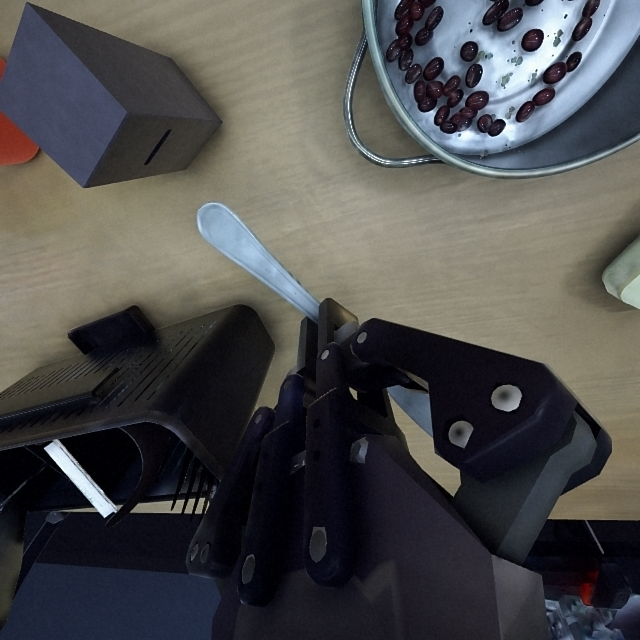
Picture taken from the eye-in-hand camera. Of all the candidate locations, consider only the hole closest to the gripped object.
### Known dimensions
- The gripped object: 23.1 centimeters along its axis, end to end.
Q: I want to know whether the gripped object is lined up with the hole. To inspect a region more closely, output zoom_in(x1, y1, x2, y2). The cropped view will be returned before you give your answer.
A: zoom_in(10, 90, 300, 380)
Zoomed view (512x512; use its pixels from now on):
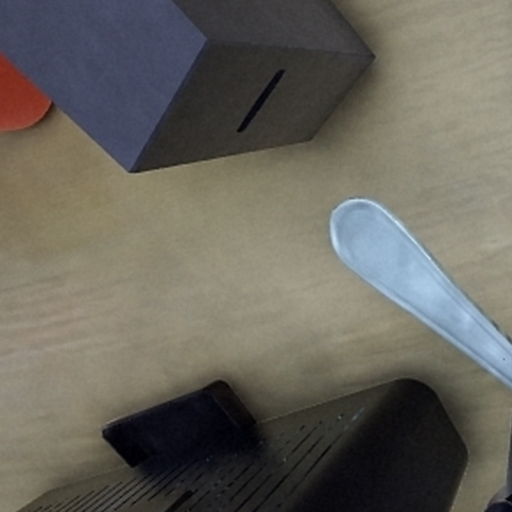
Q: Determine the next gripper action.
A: Swing the gripped object's back end 6 deg left and 8 deg away from the camera, pivoting on its leading end. Move the gripped object 4.7 mm right and 6.3 mm away from the camera. Then slide it straight in.
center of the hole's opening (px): (260, 102)
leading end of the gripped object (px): (335, 210)
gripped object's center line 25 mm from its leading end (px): (411, 278)
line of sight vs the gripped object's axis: 72 deg
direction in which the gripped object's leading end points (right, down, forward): [-0.73, -0.65, -0.20]
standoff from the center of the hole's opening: 30.1 mm
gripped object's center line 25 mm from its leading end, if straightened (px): (405, 285)
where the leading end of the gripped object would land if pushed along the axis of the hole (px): (238, 106)
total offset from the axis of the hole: 7.8 mm
